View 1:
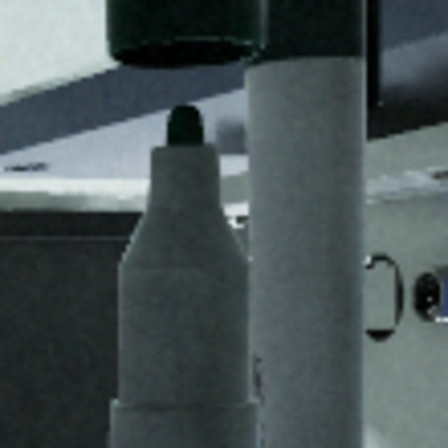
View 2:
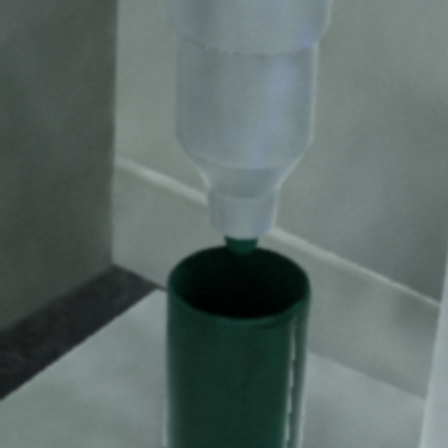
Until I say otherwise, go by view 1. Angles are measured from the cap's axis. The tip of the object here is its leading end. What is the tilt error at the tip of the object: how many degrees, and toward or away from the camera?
3° toward the camera
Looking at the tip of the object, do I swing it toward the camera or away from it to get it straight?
Away
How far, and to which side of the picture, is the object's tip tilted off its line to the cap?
2° to the right
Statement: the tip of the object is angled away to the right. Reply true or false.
true
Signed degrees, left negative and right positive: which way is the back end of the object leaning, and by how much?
-2°
